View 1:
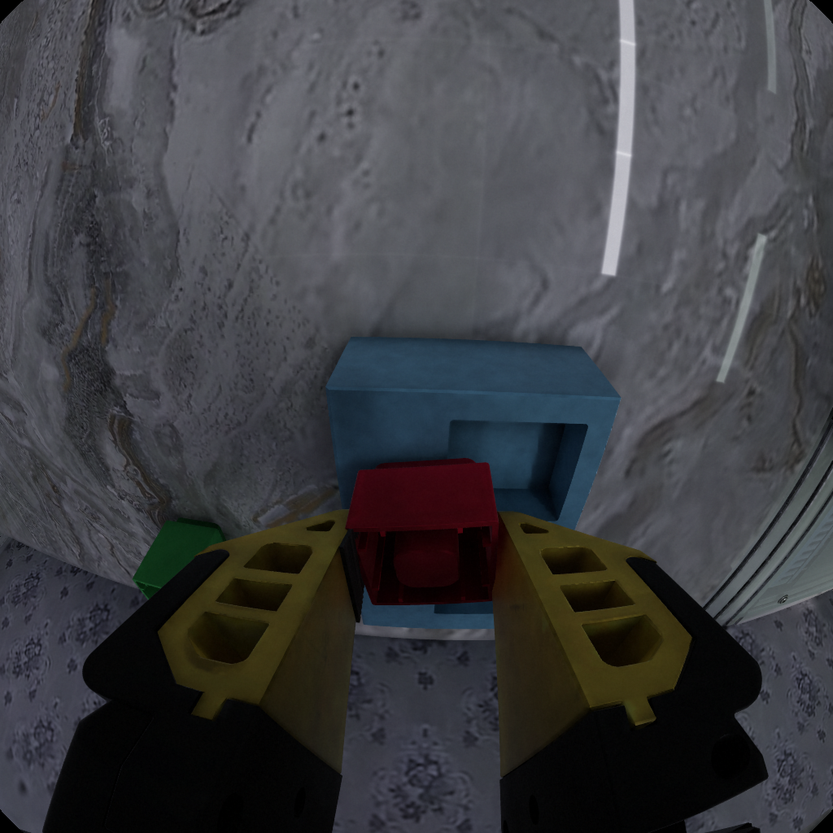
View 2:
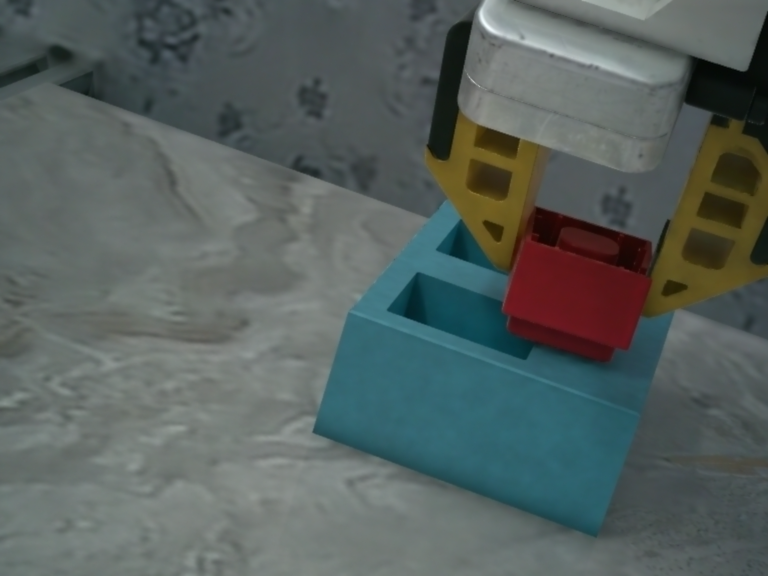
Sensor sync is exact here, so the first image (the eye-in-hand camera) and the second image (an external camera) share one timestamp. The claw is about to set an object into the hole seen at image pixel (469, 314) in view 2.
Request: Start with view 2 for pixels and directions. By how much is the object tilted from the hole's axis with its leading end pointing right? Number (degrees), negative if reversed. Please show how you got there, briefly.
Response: Leading end at (560, 331)
20 mm back along its center line: (584, 257)
If it were straight, that would be at (585, 257)
The difference has a component of 0.3 px left
At about 4.12 px/mm, that's 0.3 / 4.12 = 0.1 mm
Its back end leans asin(0.1 / 20) = 0° that way
Answer: 0

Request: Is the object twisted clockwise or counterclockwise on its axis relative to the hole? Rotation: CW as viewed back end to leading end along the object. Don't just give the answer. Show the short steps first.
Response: Across its leading end, its midline runs from (508, 315) to (611, 347)
Matched to the hole, that would run from (509, 313) to (611, 349)
So it's rolled about 7° counterclockwise
Answer: Counterclockwise

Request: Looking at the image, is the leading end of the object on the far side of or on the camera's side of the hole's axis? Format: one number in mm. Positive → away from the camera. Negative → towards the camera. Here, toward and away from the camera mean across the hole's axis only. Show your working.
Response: View 2: leading end at (560, 331), hole at (469, 314)
View 1: leading end at (428, 497), hole at (511, 477)
Let g be the gap along the axis, d the offset away from view 2's camera, and s the offset to the right in view 2
s ≈ 22.4 mm
In view 2 it looks 2.9 mm out along the axis: 0.94 g + 0.33 d - 0.01 s = 2.9
In view 1 it looks 0.5 mm out along the axis: 0.68 g + 0.71 d - 0.18 s = 0.5
Solving: g = 1.6 mm, d = 4.8 mm
Answer: 4.8

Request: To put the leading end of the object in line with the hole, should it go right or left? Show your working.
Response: Leading end at (560, 331), hole at (469, 314)
Gap along the axis ≈ 1.5 mm
Pushed straight in, it lands at (558, 336)
Its miss has a component of 91.1 px right
Scale that way ≈ 4.07 px/mm
Offset = 91.1 / 4.07 = 22.4 mm
Answer: Left

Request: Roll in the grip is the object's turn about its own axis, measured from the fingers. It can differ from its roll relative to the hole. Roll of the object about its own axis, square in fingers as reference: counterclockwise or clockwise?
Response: Counterclockwise
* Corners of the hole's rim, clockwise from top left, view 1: (449, 419), (589, 424), (557, 521), (442, 520)
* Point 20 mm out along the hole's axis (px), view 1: (523, 533)
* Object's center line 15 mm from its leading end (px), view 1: (427, 539)
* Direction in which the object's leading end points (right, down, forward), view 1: [0.04, -0.54, 0.84]
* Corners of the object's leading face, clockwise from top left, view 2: (511, 298), (612, 329), (611, 365), (505, 333)
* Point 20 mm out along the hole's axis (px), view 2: (493, 240)
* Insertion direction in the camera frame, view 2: [-0.27, 0.90, 0.33]
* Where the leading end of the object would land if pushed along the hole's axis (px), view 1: (428, 493)
